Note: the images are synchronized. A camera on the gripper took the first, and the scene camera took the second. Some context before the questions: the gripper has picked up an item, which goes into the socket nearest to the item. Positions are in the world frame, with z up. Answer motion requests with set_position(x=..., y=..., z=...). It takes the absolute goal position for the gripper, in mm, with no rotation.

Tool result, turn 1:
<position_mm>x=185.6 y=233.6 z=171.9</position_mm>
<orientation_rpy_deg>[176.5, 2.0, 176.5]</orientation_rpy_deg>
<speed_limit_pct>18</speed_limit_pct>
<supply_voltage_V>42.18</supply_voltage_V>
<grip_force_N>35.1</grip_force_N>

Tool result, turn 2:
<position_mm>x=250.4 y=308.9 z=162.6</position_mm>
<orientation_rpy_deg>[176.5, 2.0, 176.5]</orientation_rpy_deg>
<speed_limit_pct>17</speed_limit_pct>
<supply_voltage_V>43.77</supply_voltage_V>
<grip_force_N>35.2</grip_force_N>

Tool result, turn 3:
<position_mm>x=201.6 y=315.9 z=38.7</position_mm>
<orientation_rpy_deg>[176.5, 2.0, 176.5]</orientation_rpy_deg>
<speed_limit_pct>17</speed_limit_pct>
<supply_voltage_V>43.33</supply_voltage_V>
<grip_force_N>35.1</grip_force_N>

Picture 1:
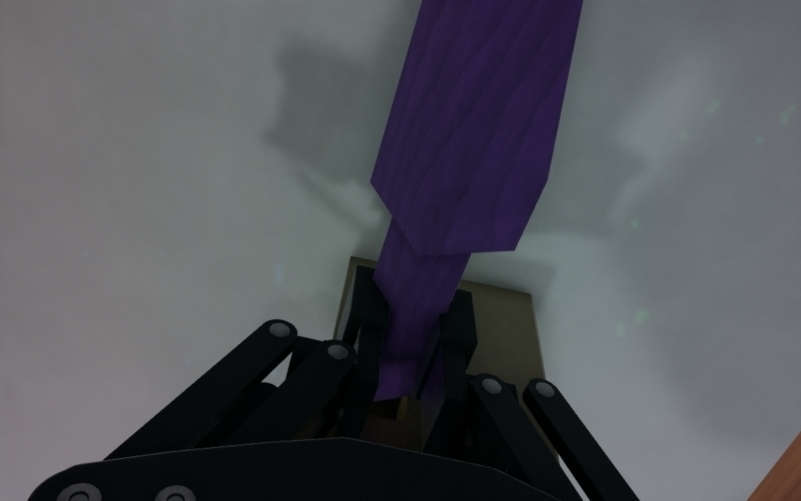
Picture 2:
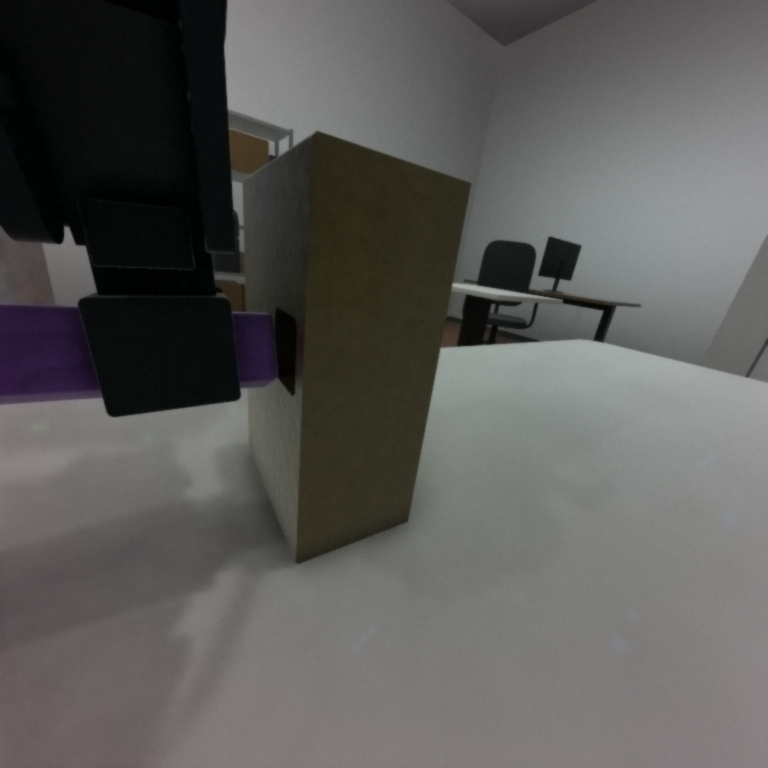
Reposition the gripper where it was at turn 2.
set_position(x=250.4, y=308.9, z=162.6)

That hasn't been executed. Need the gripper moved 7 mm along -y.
set_position(x=201.6, y=308.9, z=38.7)
